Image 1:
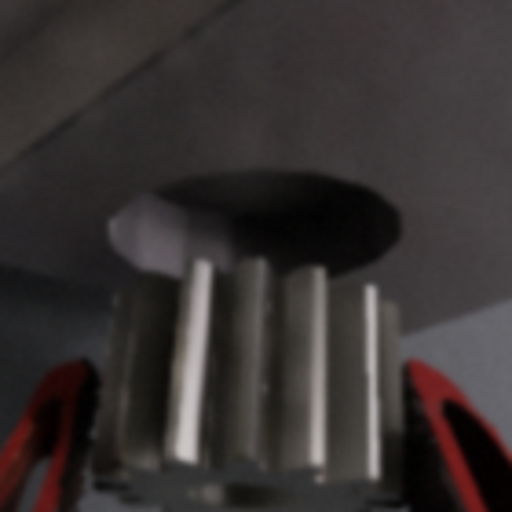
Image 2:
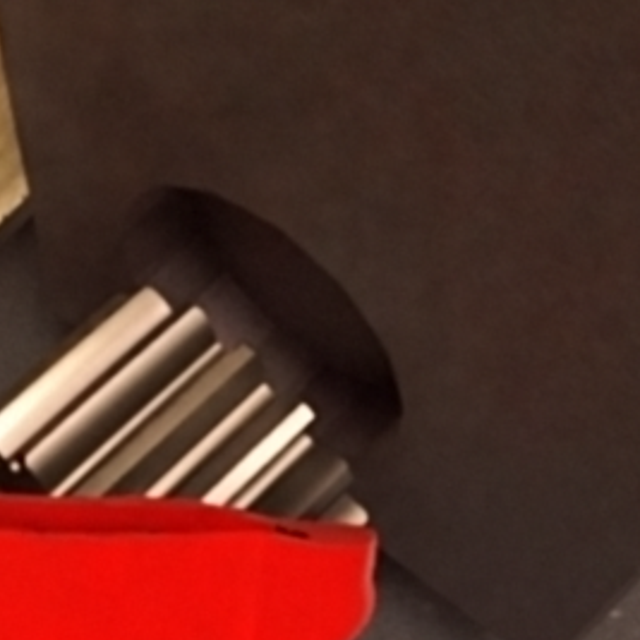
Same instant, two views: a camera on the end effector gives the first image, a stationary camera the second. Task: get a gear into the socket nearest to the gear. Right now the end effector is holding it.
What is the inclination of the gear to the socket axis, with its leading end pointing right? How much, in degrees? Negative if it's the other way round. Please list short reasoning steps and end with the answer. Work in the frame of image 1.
Leading end at (256, 314)
20 mm back along its center line: (249, 456)
If it were straight, that would be at (260, 457)
The difference has a component of 11.6 px left
At about 7.29 px/mm, that's 11.6 / 7.29 = 1.6 mm
Its rear end leans asin(1.6 / 20) = 5° that way, so its leading end points right
Answer: 5

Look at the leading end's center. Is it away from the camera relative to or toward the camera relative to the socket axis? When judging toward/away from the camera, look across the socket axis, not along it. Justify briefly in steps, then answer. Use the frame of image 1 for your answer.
Image 1: leading end at (256, 314), socket at (255, 236)
Image 2: leading end at (236, 424), socket at (255, 328)
Let g be the gap along the axis, d the offset away from image 1's camera, and s the offset to the right in image 1
s ≈ -0.2 mm
In image 1 it looks 11.4 mm out along the axis: 0.92 g + 0.4 d = 11.4
In image 2 it looks 6.4 mm across the axis (right is positive): 0.89 d + 0.46 s = 6.4
Solving: g = 9.2 mm, d = 7.3 mm
Answer: away

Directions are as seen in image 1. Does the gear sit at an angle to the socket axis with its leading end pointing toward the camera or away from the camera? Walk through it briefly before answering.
If it were straight, the gear would be seen about 71° from end-on
It's seen about 70° from end-on
Its rear end leans 71 - 70 = 1° toward the camera, so its leading end points away from the camera
Answer: away

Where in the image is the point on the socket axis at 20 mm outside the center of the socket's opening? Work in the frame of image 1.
(259, 373)

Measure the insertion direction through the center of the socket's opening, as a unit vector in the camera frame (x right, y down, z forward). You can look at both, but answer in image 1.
[-0.02, -0.83, 0.56]

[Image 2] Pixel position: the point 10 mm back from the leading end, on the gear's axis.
(178, 478)

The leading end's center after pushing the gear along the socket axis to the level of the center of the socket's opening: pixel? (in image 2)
(283, 374)

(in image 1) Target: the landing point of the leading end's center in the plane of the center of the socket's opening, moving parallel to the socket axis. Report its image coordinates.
(254, 255)
